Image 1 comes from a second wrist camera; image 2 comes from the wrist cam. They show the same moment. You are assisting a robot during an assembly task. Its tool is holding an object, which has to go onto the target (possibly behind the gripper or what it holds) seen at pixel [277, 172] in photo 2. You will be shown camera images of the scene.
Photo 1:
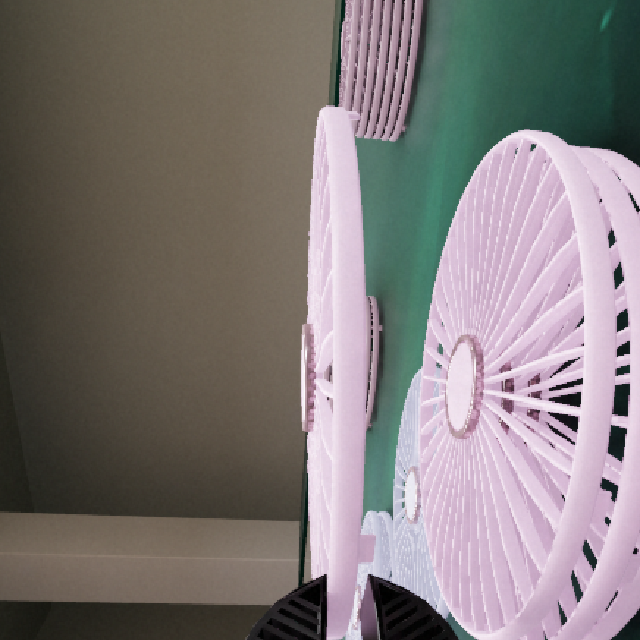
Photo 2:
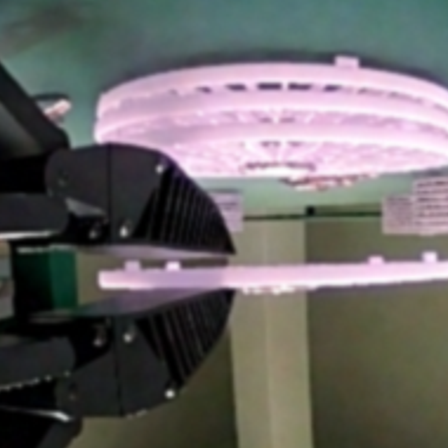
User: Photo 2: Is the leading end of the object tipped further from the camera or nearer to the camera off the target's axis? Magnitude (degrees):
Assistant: Further, 3.4 deg
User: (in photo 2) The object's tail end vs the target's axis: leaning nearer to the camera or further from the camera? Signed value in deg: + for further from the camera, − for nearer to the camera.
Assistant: -3.4
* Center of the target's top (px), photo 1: (457,386)
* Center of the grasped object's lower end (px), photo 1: (344,378)
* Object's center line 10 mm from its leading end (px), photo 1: (310,377)
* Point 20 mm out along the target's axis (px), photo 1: (391,382)
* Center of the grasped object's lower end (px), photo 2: (277,258)
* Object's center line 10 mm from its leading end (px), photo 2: (278,283)
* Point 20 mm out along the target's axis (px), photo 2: (277,223)
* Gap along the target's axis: 34.0 mm
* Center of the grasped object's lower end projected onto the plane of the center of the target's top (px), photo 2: (276,172)
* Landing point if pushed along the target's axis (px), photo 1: (457,385)
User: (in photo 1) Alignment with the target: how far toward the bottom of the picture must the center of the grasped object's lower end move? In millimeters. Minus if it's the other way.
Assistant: 0.4
